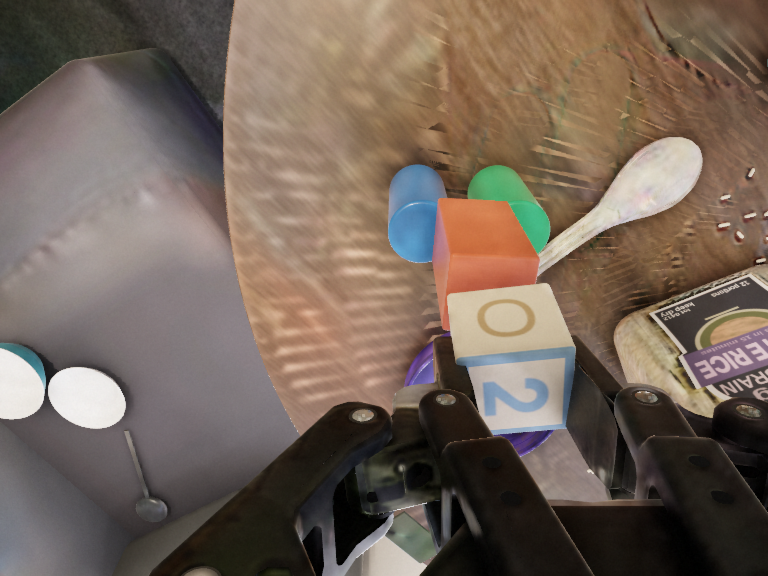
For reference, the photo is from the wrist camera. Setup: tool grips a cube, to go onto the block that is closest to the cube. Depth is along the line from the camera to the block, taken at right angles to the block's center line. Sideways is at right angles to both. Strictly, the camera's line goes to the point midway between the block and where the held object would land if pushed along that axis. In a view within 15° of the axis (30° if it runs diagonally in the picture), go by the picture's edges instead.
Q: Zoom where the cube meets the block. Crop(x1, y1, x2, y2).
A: crop(420, 230, 640, 450)
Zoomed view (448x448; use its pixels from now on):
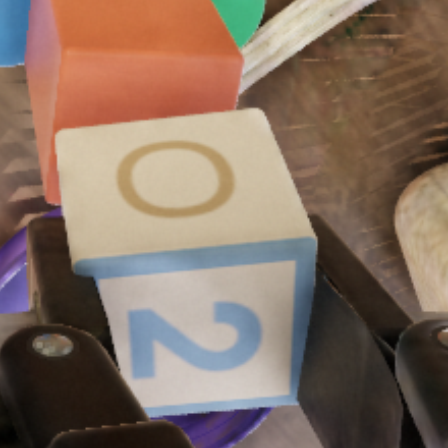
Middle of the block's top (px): (142, 134)
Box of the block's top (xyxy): [44, 47, 248, 215]
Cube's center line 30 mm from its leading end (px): (196, 336)
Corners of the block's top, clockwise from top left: (62, 47), (248, 57), (217, 215), (44, 207)
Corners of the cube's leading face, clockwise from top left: (53, 126), (263, 103), (259, 261), (69, 279)
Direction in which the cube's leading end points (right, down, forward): [0.02, -0.56, 0.83]
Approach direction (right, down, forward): [0.02, -0.46, 0.89]
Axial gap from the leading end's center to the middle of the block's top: 14.9 mm
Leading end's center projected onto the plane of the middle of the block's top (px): (145, 149)
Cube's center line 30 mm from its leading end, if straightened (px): (198, 315)
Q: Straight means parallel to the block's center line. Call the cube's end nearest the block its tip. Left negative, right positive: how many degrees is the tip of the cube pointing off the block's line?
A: 2°
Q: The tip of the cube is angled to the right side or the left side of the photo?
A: It is angled to the right side.
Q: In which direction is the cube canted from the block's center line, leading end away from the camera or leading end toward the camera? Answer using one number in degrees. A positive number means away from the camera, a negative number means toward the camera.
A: -6
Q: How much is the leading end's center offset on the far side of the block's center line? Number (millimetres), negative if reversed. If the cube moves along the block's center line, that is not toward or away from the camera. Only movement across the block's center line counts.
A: 2.9
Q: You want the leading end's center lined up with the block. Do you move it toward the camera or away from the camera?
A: Toward
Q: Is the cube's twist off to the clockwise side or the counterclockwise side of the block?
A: counterclockwise
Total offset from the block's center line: 2.9 mm
